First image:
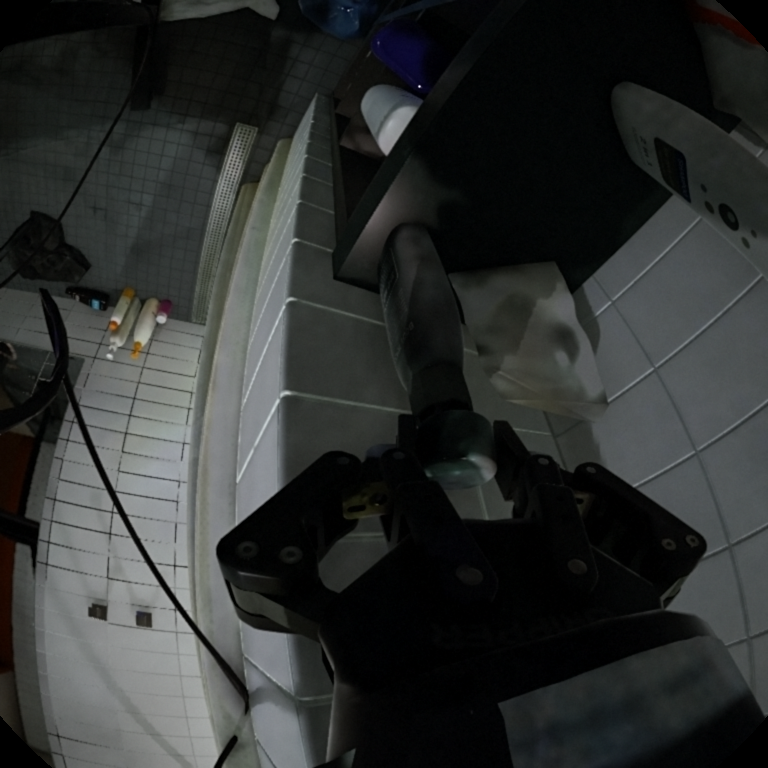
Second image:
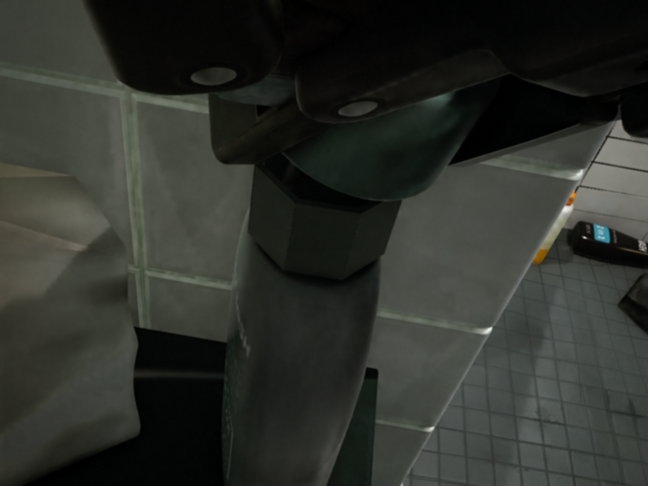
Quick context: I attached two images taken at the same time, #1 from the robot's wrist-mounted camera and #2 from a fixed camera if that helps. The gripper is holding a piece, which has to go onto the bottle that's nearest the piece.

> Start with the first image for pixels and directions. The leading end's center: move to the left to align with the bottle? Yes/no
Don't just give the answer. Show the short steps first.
Leading end at [454, 430], bottle at [444, 415]
Gap along the axis ≈ 11.2 mm
Pushed straight on, it lands at [448, 409]
Its miss has a component of 5.3 px to the right
Scale that way ≈ 2.06 px/mm
Offset = 5.3 / 2.06 = 2.6 mm
Answer: Yes
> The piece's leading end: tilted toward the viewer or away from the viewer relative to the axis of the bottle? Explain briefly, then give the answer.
If it were straight, the piece would be seen about 66° from end-on
It's seen about 59° from end-on
Its rear end leans 66 - 59 = 7° toward the viewer, so its leading end points away from the viewer
Answer: Away
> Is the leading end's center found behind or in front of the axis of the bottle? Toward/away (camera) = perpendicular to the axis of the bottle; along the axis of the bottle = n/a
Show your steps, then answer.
The first image: leading end at [454, 430], bottle at [444, 415]
The second image: leading end at [348, 130], bottle at [331, 156]
Let g be the gap along the axis, d the offset away from the first image's camera, and s the offset to the right in the first image
s ≈ 2.6 mm
In the first image it looks 7.7 mm out along the axis: 0.89 g + 0.45 d = 7.7
In the second image it looks 2.0 mm across the axis (right is positive): -0.74 d - 0.67 s = 2.0
Solving: g = 11.2 mm, d = -5.1 mm
Answer: In front
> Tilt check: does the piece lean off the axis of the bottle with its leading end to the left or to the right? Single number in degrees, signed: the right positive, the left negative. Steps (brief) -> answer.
Leading end at [454, 430]
20 mm back along its center line: [456, 469]
If it were straight, that would be at [464, 470]
The difference has a component of 7.5 px to the left
At about 2.29 px/mm, that's 7.5 / 2.29 = 3.3 mm
Its rear end leans asin(3.3 / 20) = 9° that way, so its leading end points to the right
Answer: 9
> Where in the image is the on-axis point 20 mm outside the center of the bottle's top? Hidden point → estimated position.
[454, 452]
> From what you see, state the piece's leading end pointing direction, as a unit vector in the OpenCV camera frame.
[0.05, -0.78, 0.62]
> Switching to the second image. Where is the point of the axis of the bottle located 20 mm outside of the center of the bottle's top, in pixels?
[349, 69]
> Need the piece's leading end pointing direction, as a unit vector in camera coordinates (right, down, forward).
[-0.35, 0.63, 0.70]
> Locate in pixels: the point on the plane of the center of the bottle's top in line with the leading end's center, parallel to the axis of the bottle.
[338, 175]
